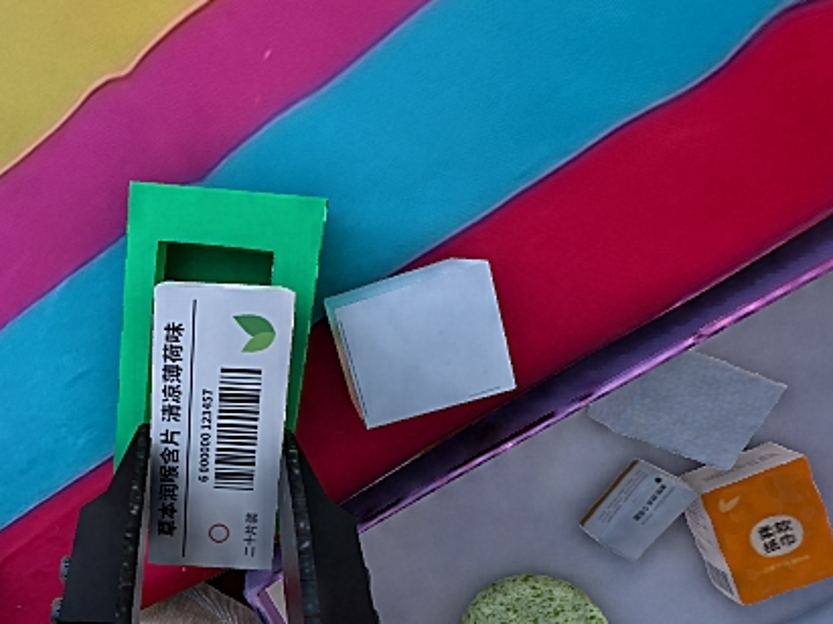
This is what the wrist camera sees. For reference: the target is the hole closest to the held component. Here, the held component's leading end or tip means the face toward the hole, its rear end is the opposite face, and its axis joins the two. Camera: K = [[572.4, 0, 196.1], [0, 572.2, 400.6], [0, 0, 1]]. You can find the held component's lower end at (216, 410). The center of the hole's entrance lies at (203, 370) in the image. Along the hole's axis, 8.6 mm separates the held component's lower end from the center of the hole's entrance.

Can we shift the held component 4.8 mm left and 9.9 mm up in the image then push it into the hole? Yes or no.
No. Tilt the held component's rear end 5° left, pivoting on its leading end. Roll it 3° clockwise, as seen from its rear end. Then make that move, and slide it straight in.
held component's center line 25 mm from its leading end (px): (216, 435)
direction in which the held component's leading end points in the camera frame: [0.03, -0.24, 0.97]
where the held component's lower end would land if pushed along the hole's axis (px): (218, 402)
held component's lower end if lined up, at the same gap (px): (200, 377)
